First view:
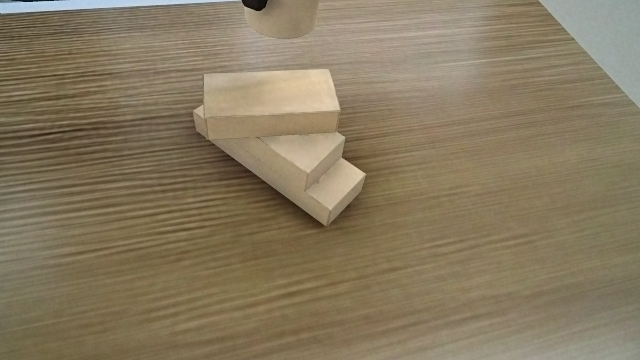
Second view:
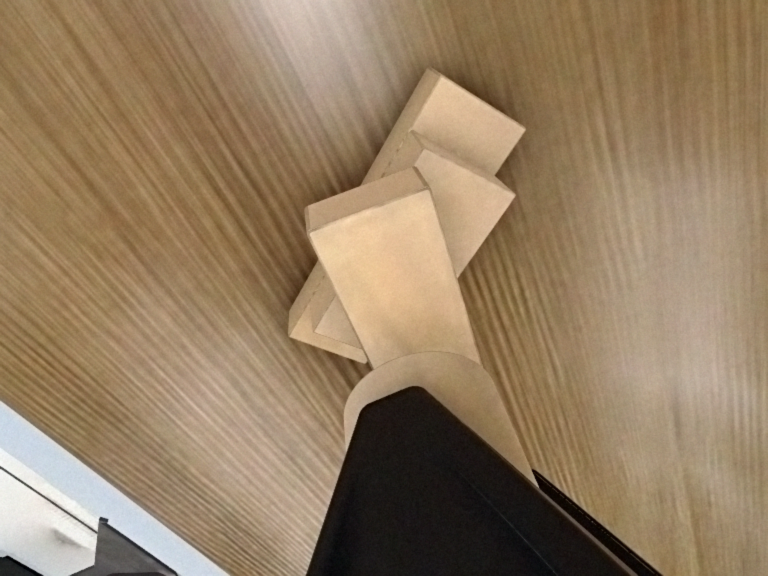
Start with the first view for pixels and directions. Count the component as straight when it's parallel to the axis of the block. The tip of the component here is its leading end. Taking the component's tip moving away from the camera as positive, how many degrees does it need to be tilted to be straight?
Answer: 2.2°
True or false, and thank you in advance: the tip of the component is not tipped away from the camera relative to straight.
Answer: True
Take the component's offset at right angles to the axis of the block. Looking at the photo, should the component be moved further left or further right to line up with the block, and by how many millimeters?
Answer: Further left, 3.0 mm
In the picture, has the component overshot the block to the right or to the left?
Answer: It has overshot to the right.
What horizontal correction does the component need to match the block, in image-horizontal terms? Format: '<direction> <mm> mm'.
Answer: left 3.0 mm
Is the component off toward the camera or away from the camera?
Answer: away from the camera
